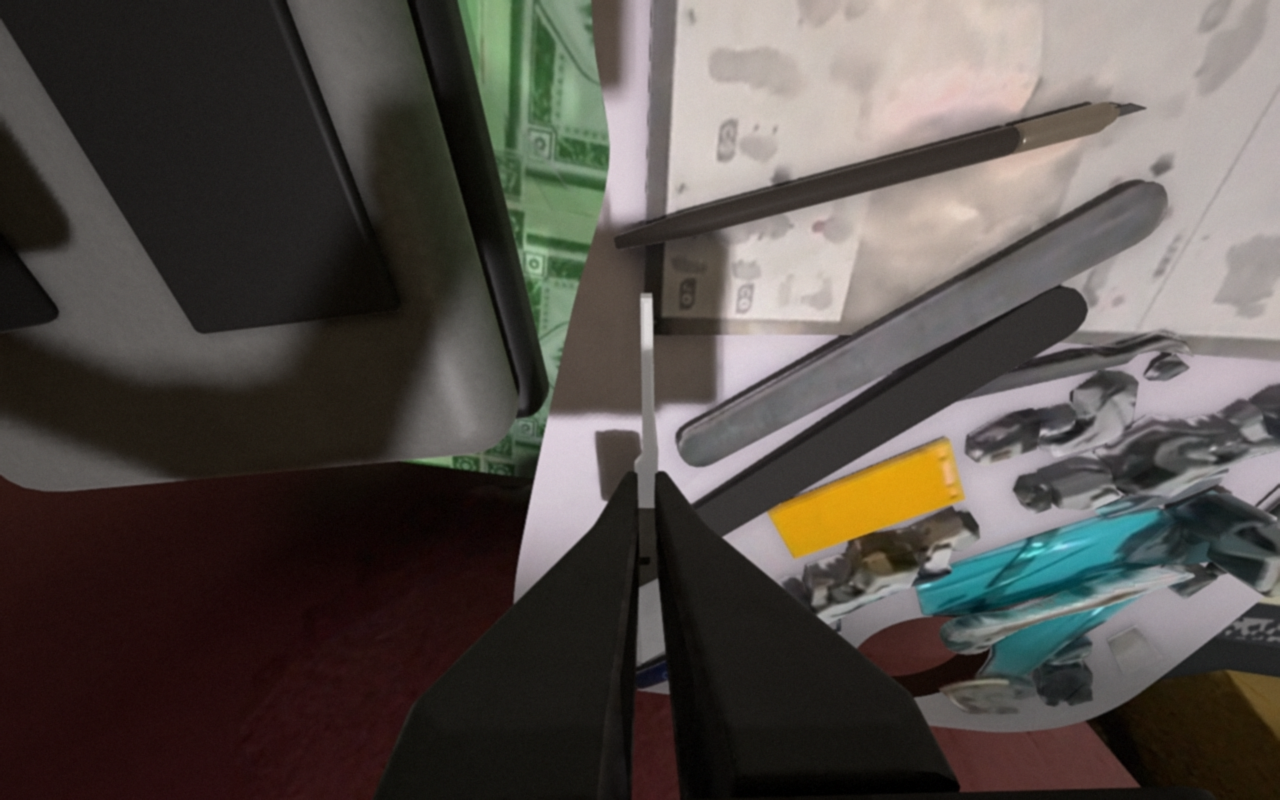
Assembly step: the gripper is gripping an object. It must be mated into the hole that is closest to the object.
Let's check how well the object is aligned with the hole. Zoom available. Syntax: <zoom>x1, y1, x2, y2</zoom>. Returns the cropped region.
<zoom>510, 390, 760, 640</zoom>
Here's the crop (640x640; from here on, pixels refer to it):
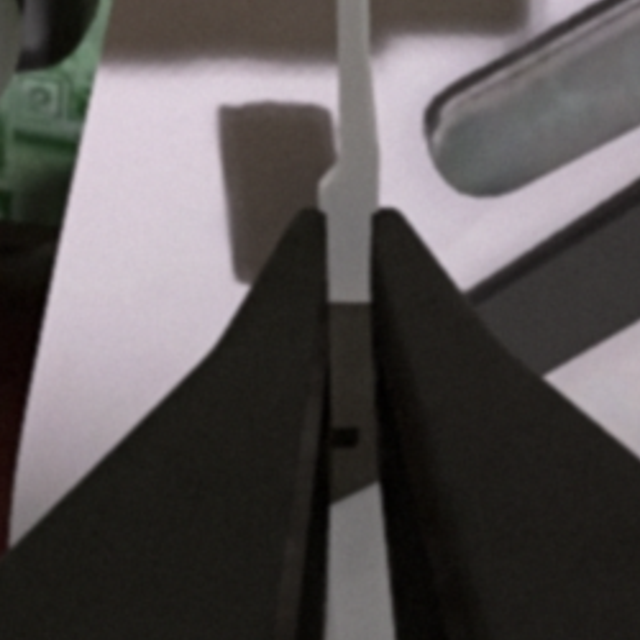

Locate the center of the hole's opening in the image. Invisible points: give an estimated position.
(329, 437)

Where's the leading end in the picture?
(349, 296)

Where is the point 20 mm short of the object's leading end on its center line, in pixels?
(346, 197)

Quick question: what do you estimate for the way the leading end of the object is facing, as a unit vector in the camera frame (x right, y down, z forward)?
[0.03, 0.70, 0.71]

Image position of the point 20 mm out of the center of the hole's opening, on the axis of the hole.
(321, 315)

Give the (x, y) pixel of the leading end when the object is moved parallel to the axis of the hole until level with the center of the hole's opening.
(355, 435)

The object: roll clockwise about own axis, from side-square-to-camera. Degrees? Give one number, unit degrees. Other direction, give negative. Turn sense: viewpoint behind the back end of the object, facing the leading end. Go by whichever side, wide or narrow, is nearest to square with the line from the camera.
2

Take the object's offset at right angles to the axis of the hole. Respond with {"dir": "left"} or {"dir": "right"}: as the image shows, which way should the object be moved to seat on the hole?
{"dir": "left"}

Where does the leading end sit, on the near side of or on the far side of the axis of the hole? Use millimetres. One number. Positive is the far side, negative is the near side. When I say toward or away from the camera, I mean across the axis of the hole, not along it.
0

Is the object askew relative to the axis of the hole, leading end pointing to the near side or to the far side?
far side

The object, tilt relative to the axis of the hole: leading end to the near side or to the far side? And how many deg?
far side, 19°
